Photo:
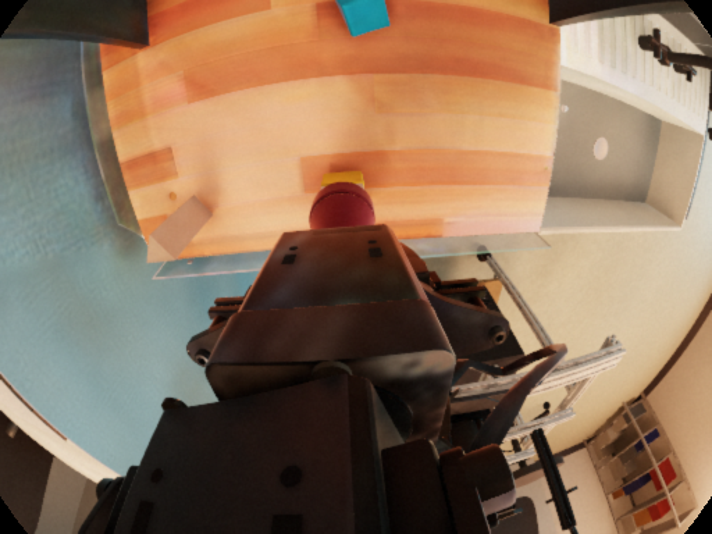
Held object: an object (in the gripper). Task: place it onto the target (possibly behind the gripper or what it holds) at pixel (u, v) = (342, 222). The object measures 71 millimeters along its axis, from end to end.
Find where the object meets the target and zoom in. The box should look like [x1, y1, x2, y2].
[290, 160, 430, 300]
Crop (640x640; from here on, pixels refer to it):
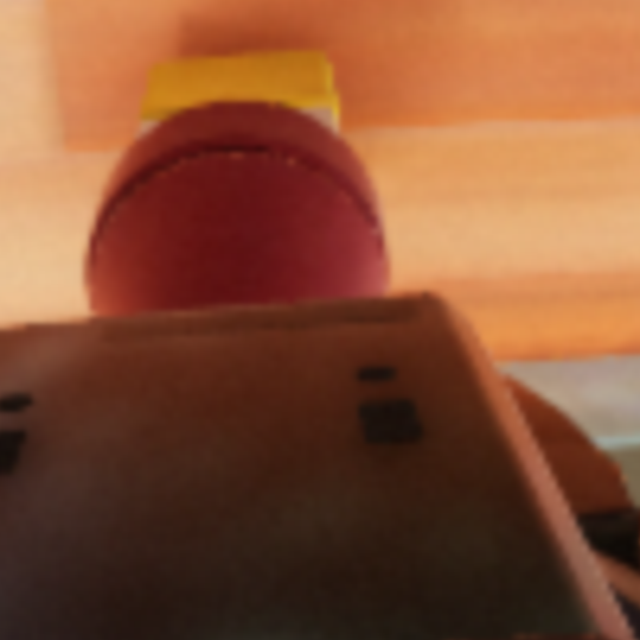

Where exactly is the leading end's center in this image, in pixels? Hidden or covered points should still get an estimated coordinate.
(238, 289)

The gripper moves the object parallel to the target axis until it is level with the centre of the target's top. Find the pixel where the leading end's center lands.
(238, 285)

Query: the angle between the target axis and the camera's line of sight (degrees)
25

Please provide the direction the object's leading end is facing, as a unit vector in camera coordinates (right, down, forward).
[-0.05, -0.53, 0.85]

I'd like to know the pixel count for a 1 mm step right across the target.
7.6

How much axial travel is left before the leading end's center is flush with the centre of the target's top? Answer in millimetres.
1.3 mm

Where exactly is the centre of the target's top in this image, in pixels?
(236, 283)
